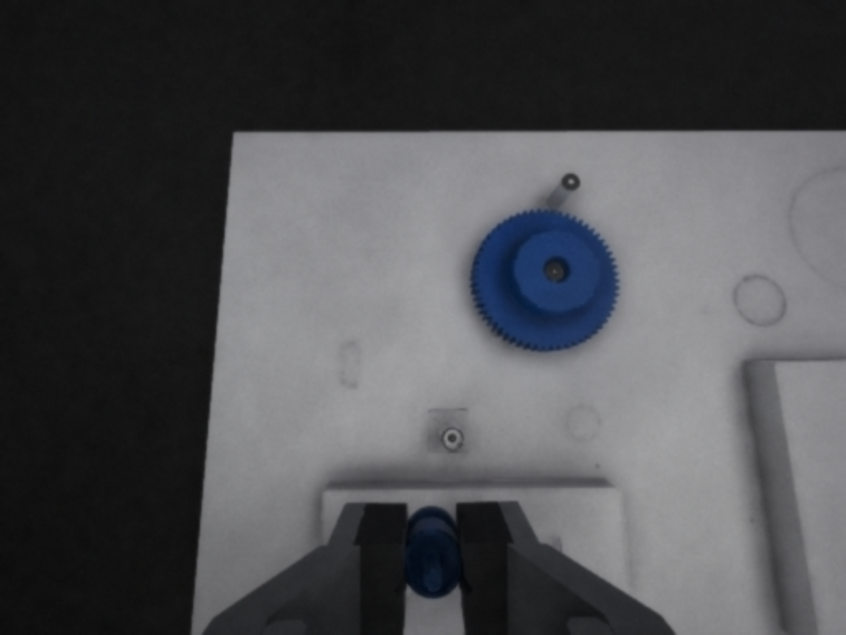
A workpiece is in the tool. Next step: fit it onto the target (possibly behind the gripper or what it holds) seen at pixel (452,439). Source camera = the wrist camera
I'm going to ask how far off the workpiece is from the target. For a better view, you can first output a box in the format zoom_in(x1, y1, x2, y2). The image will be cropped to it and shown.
zoom_in(290, 390, 530, 630)
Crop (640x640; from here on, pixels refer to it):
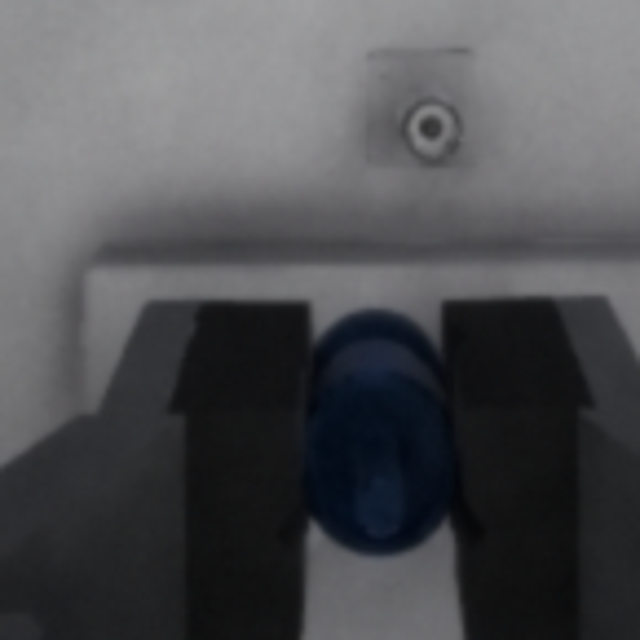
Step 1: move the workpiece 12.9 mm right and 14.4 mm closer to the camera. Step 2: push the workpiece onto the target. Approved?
No. Swing the workpiece's back end 5.6 degrees farther from the camera, pivoting on its leading end. Then make that move, and guide it straight on.
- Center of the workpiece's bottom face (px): (374,388)
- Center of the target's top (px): (432,130)
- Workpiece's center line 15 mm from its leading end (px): (377,461)
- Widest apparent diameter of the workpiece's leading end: 166 px
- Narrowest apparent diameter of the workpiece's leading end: 147 px
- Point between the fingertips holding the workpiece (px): (377,366)
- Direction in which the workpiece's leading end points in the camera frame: [0.01, 0.24, 0.97]
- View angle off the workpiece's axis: 19.2 degrees
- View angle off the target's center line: 12.6 degrees
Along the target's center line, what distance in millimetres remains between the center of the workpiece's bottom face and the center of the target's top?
Can't tell exactly when looking along the axis: probably 25 to 39 mm. A look from the side would settle it.
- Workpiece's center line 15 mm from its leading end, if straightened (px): (381,481)
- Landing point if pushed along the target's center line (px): (365,259)
